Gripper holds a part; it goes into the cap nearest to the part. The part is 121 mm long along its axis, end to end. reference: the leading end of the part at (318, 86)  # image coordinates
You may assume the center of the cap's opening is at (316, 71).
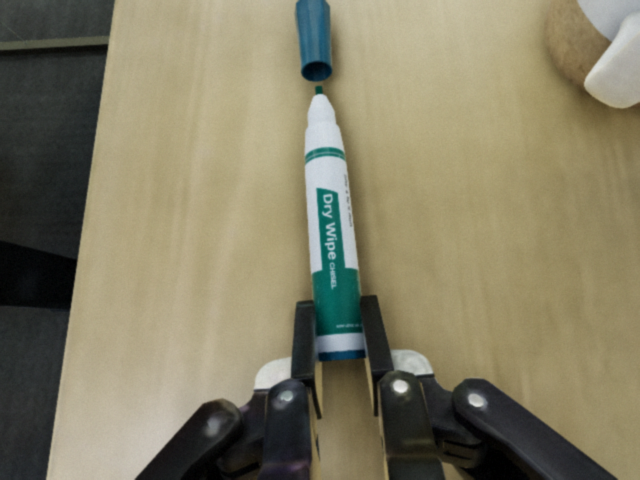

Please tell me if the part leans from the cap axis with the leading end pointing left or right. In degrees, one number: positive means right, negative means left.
-0.5

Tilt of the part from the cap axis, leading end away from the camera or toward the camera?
away

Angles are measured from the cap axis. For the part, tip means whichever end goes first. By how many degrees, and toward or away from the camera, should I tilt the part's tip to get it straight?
3.2 degrees, toward the camera.

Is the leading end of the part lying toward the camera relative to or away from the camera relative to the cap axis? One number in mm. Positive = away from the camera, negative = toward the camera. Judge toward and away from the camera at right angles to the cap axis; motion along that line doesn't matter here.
+2

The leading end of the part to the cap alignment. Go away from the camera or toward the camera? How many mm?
toward, 2 mm

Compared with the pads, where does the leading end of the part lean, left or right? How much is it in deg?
right, 0.8°
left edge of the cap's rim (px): (302, 72)
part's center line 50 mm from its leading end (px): (327, 184)
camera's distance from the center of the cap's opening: 19.0 cm
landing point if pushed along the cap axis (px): (317, 74)
